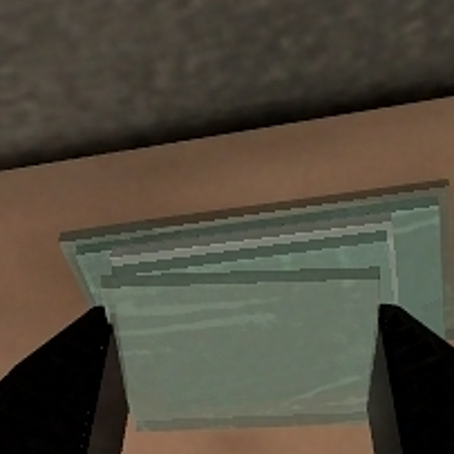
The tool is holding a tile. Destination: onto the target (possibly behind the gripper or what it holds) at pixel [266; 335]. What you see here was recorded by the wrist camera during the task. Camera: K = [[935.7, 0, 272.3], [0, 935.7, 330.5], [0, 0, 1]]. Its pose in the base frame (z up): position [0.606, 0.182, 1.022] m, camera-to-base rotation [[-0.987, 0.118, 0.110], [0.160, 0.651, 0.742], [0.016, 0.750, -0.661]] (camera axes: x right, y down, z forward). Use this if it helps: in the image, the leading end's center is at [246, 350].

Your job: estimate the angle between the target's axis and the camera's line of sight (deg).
49

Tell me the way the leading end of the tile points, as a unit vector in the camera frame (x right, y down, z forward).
[-0.01, -0.75, 0.66]

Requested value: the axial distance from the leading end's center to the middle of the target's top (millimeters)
8

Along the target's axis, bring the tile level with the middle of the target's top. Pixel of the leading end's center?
[246, 319]

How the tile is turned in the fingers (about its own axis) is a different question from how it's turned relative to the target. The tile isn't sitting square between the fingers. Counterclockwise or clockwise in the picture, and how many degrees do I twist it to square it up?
Clockwise, 2°

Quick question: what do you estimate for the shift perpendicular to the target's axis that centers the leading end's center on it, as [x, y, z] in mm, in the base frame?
[-3.0, 5.6, 0.0]

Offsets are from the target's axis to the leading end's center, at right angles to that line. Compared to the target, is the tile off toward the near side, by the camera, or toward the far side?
Toward the near side, 5 mm.

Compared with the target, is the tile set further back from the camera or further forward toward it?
Further forward

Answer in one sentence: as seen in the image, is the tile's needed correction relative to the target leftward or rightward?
Its needed correction is rightward.

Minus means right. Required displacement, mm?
-4 mm

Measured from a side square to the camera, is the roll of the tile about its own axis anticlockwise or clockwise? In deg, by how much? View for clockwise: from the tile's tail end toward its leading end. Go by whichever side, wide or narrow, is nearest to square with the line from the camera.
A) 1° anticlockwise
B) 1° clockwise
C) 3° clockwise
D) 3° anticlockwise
D

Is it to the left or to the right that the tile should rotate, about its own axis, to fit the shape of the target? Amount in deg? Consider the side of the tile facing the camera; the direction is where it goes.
7° left

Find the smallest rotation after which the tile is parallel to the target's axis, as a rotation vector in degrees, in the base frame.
[0, 0, 0]

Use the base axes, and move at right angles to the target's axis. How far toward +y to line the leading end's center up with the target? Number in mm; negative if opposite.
6

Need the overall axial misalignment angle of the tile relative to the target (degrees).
0
